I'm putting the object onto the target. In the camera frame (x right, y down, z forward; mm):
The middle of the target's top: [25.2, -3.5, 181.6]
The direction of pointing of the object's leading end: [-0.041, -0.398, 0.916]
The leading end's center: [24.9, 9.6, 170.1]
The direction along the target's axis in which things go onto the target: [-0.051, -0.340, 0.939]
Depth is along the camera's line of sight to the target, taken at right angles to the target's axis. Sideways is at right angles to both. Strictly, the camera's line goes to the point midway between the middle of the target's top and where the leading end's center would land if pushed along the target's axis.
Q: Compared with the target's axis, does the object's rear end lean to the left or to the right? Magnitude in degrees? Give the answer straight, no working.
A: left, 2 deg
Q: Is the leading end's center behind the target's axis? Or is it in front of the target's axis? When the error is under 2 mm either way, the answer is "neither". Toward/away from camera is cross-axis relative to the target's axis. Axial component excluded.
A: behind
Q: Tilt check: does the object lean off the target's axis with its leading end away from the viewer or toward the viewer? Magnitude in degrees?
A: toward, 3 deg
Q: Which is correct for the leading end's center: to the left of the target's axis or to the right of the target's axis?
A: left
